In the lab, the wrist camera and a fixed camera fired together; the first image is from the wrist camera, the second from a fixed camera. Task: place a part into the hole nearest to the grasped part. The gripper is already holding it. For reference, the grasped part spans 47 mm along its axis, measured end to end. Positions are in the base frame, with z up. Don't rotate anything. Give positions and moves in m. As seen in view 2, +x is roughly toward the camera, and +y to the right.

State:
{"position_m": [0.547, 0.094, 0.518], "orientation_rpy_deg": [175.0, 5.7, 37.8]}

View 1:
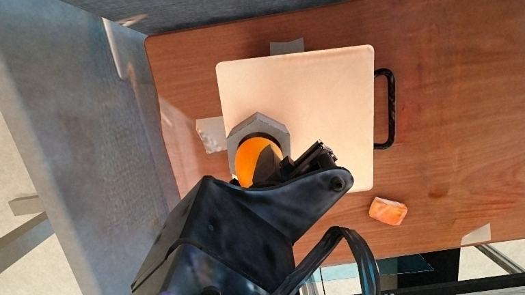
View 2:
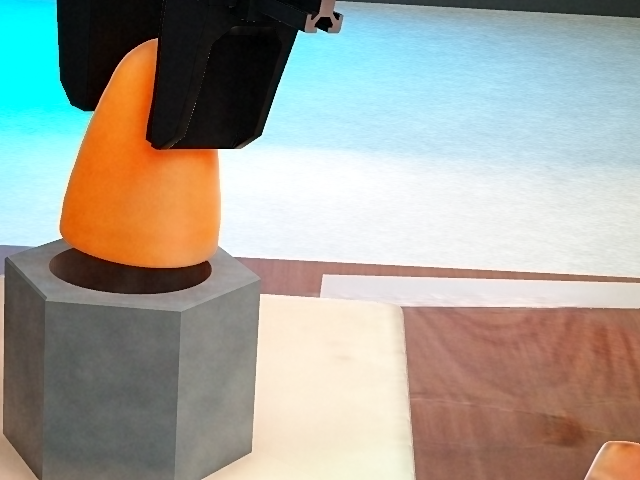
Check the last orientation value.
[175.0, 5.7, 37.8]

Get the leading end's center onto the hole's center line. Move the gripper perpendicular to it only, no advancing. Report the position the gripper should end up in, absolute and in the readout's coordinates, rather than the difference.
[0.547, 0.093, 0.518]
